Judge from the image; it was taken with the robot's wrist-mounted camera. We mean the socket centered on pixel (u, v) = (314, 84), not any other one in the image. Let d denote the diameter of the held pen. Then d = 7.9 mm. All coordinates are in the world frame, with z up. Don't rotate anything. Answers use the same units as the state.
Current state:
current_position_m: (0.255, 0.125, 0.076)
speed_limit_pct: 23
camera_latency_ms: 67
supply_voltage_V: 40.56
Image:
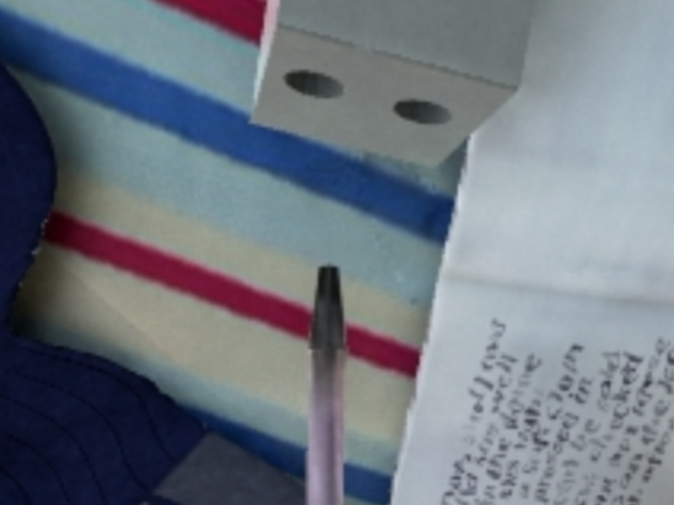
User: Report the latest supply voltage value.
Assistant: 40.56 V

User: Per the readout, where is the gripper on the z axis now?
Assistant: 0.076 m
